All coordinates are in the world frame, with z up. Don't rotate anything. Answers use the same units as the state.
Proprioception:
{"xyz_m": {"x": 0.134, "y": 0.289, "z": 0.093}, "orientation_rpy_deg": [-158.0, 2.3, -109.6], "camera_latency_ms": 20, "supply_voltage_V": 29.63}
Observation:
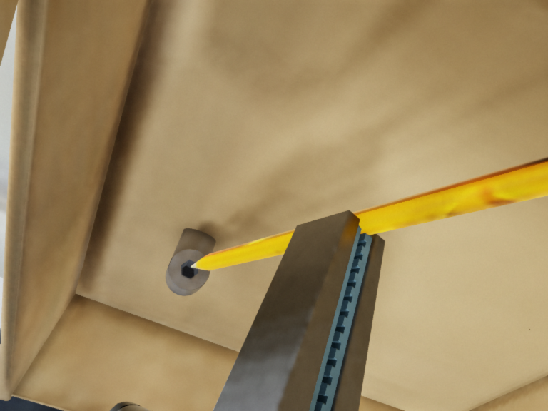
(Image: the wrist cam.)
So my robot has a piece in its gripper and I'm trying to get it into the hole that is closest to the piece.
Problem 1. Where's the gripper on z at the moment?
0.093
